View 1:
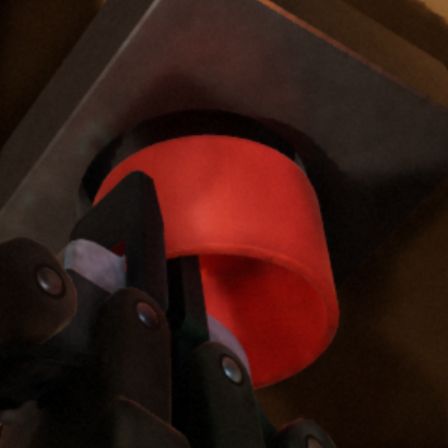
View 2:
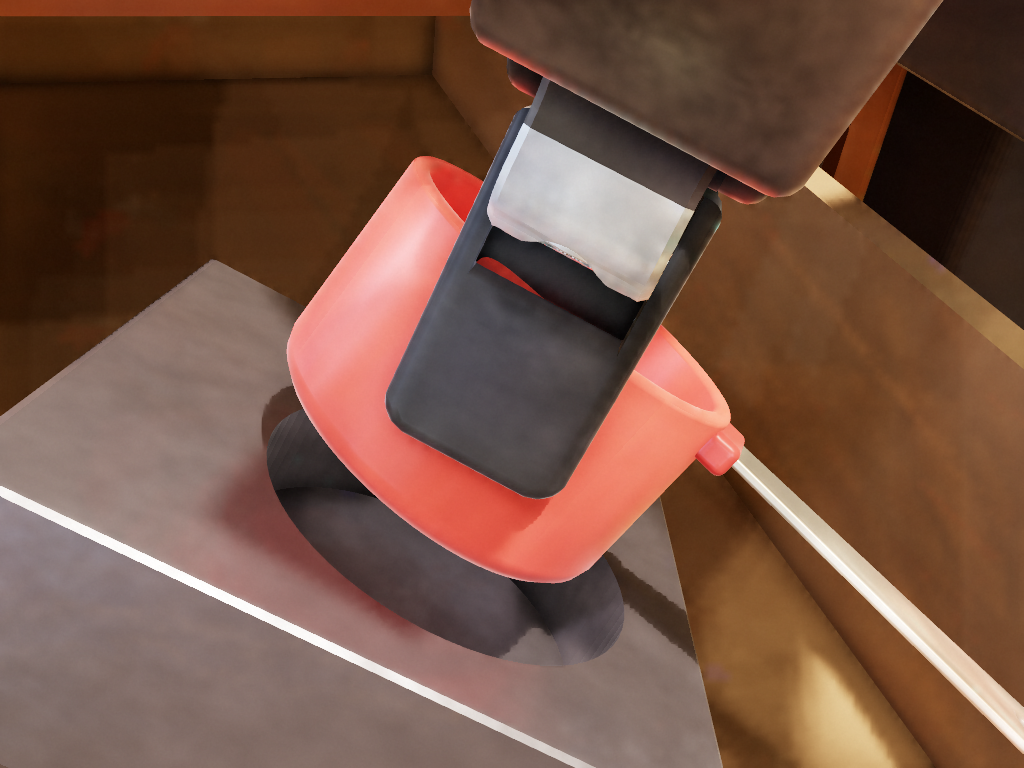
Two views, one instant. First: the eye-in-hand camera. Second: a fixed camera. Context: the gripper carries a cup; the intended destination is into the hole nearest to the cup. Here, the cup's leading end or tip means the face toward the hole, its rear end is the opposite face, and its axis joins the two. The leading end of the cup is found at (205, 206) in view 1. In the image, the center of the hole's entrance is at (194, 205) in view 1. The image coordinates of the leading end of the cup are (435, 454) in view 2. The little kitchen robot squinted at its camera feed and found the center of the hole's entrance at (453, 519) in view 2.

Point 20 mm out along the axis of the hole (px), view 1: (201, 266)
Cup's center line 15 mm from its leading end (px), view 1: (207, 261)
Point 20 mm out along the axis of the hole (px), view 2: (520, 408)
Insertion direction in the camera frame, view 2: [-0.48, 0.82, 0.32]
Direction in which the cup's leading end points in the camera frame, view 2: [-0.62, 0.74, 0.26]
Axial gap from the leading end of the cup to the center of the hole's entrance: 9.2 mm
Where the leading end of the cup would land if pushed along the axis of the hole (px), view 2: (405, 506)
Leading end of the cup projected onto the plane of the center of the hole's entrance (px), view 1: (201, 180)
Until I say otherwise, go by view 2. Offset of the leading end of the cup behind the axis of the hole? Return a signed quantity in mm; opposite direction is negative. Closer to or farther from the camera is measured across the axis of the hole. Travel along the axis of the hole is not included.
-3.9
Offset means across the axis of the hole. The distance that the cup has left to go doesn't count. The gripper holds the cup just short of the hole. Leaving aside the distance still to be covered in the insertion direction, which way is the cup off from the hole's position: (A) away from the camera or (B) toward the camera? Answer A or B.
B
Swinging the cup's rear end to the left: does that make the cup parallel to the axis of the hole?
Yes
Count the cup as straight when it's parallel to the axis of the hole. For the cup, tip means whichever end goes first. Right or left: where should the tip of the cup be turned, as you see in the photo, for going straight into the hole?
right
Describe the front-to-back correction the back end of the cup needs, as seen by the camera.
Leaning toward the camera
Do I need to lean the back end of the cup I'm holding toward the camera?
Yes.
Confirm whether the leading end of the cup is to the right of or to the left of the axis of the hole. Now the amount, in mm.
6.9 mm left
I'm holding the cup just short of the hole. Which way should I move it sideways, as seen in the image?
Right.
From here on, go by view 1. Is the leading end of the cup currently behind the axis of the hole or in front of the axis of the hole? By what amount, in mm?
7.5 mm in front
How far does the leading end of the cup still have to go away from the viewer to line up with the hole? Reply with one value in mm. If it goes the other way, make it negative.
7.5
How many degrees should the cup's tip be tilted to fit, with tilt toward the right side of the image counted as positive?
-5°
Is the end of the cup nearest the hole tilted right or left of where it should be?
right
